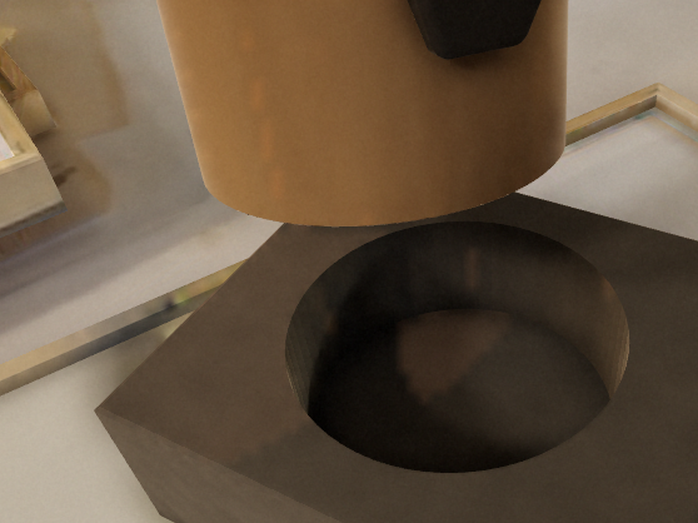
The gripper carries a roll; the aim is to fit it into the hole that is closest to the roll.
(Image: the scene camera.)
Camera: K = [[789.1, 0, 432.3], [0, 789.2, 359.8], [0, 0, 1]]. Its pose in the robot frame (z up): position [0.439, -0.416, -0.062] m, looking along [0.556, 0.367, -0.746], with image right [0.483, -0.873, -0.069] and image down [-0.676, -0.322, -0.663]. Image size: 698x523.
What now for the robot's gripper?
Swing the roll's top 13 degrees toward the viewer, pivoting on its leading end. Shift the roll 10 mm to the right and 20 mm toward the viewer. Then push it straight in.

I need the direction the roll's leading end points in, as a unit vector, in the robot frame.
[-0.19, -0.12, -0.98]

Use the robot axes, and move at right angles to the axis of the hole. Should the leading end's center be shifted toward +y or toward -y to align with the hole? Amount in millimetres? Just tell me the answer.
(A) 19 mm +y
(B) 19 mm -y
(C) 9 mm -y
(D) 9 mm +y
B

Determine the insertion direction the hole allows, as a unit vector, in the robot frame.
[0.00, 0.00, -1.00]

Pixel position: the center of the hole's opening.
(454, 329)

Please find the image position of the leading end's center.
(384, 150)

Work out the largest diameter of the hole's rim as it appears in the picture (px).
345

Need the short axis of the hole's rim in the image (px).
250

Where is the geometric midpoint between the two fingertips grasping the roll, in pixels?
(372, 13)

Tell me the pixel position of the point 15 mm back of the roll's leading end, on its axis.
(375, 69)

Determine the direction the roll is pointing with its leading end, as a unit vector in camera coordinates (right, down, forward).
[0.08, 0.81, 0.58]

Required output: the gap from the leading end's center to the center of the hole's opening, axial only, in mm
30

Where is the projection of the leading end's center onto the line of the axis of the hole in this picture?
(446, 208)

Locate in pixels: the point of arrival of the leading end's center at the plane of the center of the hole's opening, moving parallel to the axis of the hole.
(400, 269)
